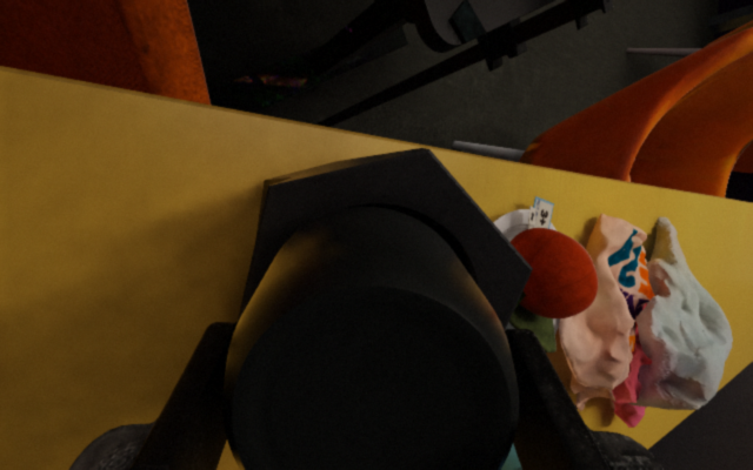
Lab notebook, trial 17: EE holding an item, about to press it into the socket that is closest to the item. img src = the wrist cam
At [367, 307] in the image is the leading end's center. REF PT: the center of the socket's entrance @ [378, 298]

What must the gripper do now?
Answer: Swing the item's back end 3° to the left and 9° further from the camera, pivoting on its leading end. Shift the item 4.0 mm to the right. Then push it straight in.
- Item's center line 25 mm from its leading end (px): [367, 332]
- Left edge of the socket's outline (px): [280, 287]
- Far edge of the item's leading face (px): [357, 405]
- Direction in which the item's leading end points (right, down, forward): [-0.03, -0.11, 0.99]
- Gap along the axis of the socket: 8.8 mm
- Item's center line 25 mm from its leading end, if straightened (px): [362, 343]
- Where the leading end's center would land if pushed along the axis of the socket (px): [368, 298]
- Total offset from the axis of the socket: 4.0 mm
